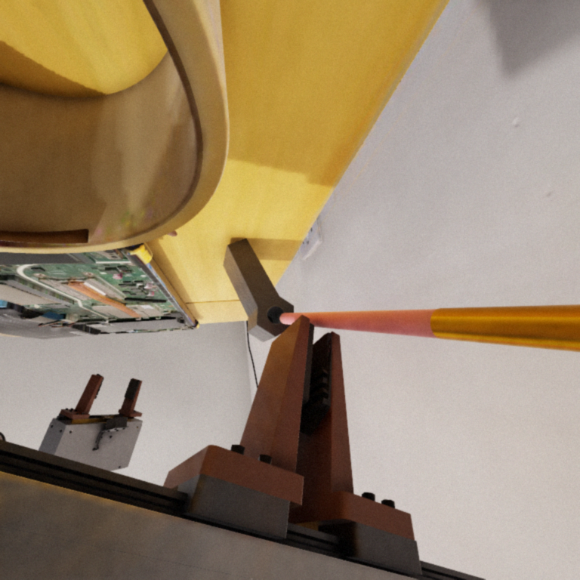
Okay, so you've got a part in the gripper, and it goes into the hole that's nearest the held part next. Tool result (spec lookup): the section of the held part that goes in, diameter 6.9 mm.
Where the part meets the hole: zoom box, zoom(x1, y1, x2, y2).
zoom(240, 270, 340, 370)
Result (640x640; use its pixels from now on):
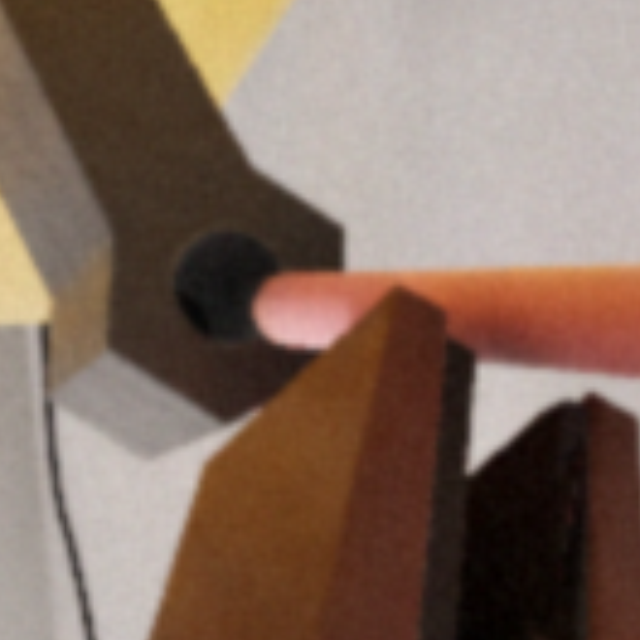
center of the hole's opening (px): (230, 285)
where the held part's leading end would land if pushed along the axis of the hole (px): (262, 318)
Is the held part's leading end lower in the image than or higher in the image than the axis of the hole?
lower
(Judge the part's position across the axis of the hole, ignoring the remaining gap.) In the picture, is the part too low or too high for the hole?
It's too low in the picture.
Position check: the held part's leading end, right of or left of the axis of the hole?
right
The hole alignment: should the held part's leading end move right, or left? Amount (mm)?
left, 3.4 mm
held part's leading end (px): (278, 308)
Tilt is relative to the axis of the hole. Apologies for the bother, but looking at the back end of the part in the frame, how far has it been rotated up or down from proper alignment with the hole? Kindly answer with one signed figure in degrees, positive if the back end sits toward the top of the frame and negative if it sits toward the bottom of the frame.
-10°
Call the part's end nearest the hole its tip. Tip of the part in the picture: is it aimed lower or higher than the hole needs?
higher
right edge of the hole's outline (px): (286, 289)
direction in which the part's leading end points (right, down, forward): [-0.36, 0.08, 0.93]
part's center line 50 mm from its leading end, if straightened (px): (472, 190)
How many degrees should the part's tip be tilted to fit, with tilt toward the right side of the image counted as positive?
4°
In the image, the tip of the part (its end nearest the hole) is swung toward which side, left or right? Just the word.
left
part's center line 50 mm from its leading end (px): (520, 318)
